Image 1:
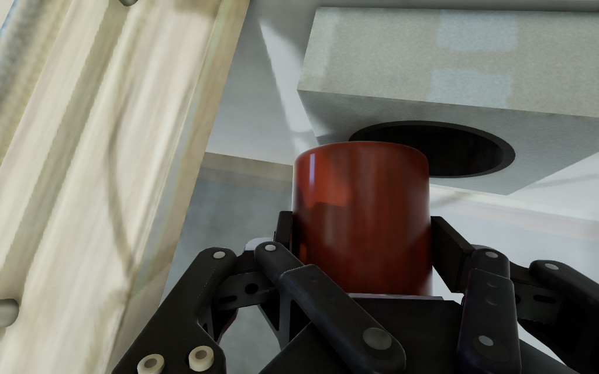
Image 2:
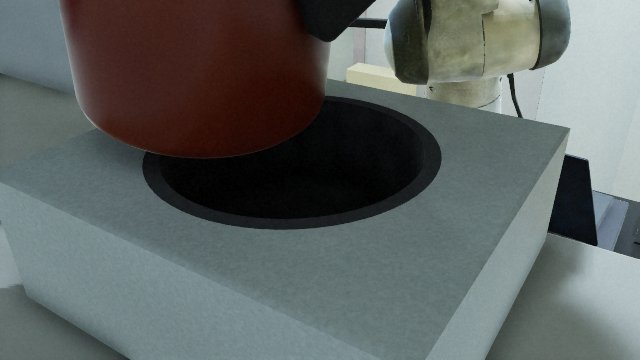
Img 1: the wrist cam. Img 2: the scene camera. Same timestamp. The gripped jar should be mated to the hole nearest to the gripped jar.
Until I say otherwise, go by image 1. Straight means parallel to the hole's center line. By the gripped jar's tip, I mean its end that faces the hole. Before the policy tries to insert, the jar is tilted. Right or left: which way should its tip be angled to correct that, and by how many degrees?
Right, 10 degrees
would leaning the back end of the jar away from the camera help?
no
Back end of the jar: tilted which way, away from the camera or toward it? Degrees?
Away from the camera, 4°
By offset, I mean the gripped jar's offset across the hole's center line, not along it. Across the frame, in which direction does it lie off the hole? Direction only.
left
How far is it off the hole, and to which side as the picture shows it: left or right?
33.5 mm to the left
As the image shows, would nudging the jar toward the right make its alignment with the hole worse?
No
